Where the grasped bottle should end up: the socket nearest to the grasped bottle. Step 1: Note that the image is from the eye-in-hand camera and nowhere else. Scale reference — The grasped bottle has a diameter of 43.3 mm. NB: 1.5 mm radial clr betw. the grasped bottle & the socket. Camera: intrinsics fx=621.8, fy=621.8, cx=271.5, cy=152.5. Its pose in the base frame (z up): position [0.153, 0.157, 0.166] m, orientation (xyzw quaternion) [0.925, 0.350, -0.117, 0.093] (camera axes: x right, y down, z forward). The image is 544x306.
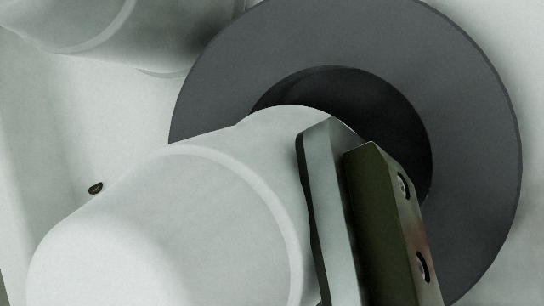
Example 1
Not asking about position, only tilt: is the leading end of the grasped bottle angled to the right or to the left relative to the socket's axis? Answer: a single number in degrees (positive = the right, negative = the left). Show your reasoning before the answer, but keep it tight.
Leading end at (294, 198)
50 mm back along its center line: (175, 271)
If it were straight, that would be at (214, 250)
The difference has a component of 41.4 px to the left
At about 5.98 px/mm, that's 41.4 / 5.98 = 6.9 mm
Its tail end leans asin(6.9 / 50) = 8° that way, so its leading end points to the right
Final answer: 8
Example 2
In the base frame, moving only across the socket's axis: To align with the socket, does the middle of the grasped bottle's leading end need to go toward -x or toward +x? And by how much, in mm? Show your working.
Move to the right ≈ 7.2 mm, along [0.76, 0.65, 0.00]
Move toward the bottom of the picture ≈ -7.4 mm, along [0.65, -0.76, 0.00]
x: 7.2 × 0.76 + -7.4 × 0.65 = 0.7 mm
Final answer: 0.7 mm +x
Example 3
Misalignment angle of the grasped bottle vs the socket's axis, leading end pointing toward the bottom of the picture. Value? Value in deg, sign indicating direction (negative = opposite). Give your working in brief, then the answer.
Leading end at (294, 198)
50 mm back along its center line: (175, 271)
If it were straight, that would be at (214, 250)
The difference has a component of 24.8 px toward the bottom of the picture
At about 6.31 px/mm, that's 24.8 / 6.31 = 3.9 mm
Its tail end leans asin(3.9 / 50) = 4° that way, so its leading end points toward the top of the picture
Final answer: -4
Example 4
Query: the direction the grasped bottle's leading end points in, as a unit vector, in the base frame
[0.05, 0.15, -0.99]
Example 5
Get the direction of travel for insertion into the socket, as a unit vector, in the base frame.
[0.00, 0.00, -1.00]
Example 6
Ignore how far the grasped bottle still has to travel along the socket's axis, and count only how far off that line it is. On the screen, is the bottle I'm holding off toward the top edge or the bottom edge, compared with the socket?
bottom
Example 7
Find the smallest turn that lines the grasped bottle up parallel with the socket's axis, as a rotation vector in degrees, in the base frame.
[-9, 3, 0]
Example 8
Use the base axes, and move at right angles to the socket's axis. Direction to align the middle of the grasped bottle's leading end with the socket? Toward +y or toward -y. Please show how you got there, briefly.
Move to the right ≈ 7.2 mm, along [0.76, 0.65, 0.00]
Move toward the bottom of the picture ≈ -7.4 mm, along [0.65, -0.76, 0.00]
y: 7.2 × 0.65 + -7.4 × -0.76 = 10.3 mm
Final answer: +y
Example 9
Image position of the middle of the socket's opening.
(330, 165)
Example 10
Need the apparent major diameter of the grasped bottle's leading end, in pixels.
189
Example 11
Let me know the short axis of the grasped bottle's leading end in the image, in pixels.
169
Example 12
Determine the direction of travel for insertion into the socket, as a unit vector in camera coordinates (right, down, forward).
[0.28, -0.09, 0.96]
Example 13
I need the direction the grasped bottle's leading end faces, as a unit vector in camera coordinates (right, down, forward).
[0.41, -0.16, 0.90]
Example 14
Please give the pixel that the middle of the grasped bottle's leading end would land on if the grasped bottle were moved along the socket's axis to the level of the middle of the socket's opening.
(300, 195)
